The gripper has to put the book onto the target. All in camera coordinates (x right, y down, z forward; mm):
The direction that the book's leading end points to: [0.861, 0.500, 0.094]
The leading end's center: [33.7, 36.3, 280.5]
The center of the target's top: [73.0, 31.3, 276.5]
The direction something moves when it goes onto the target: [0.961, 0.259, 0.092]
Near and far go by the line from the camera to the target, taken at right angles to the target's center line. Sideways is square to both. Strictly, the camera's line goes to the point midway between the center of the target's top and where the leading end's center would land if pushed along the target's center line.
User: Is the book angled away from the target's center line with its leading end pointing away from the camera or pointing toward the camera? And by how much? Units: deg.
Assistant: Away, 1 deg
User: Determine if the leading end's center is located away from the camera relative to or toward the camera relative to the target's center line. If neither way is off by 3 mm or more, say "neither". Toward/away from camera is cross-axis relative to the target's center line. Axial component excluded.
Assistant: Away
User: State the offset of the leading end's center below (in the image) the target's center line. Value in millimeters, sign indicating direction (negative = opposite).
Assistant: 14.5
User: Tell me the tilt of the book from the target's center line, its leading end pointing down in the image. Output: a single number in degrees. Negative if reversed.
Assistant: 15
